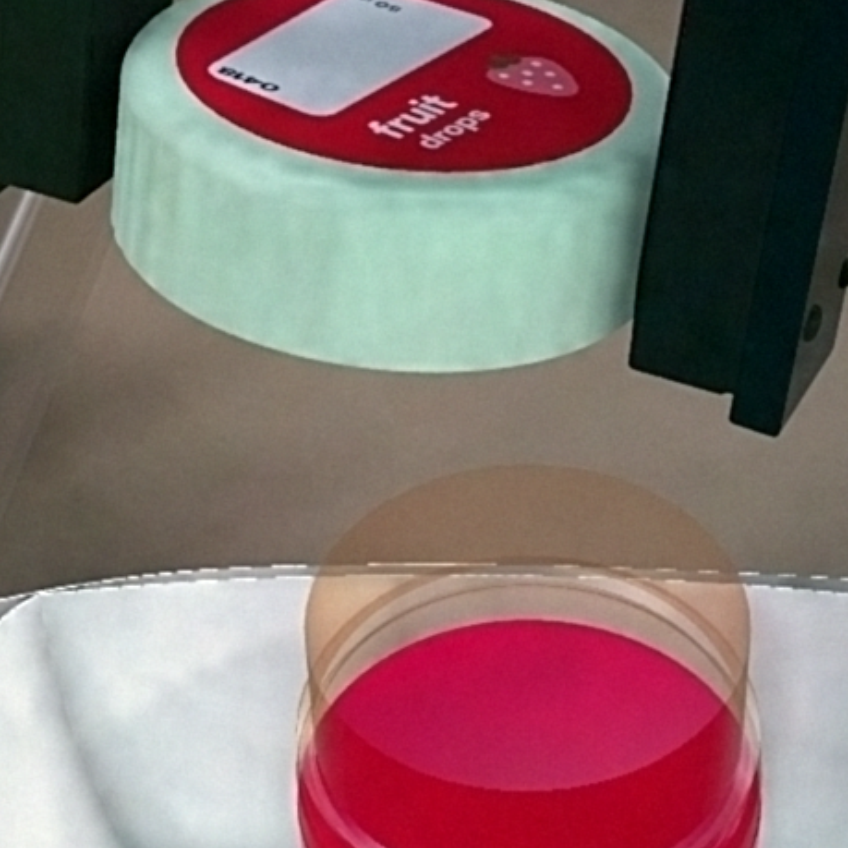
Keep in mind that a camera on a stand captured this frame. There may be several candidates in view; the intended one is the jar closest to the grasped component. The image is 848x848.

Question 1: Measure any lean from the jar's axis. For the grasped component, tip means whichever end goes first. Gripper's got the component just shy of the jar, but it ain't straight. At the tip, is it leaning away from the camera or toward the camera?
Toward

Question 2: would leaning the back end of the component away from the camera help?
no

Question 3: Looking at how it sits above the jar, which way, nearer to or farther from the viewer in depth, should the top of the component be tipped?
Toward the viewer

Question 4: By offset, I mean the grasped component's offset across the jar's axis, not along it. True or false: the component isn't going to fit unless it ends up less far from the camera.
True

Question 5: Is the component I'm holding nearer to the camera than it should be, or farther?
It's farther than it should be.

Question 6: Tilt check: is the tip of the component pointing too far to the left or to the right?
left

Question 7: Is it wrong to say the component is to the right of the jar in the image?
Yes
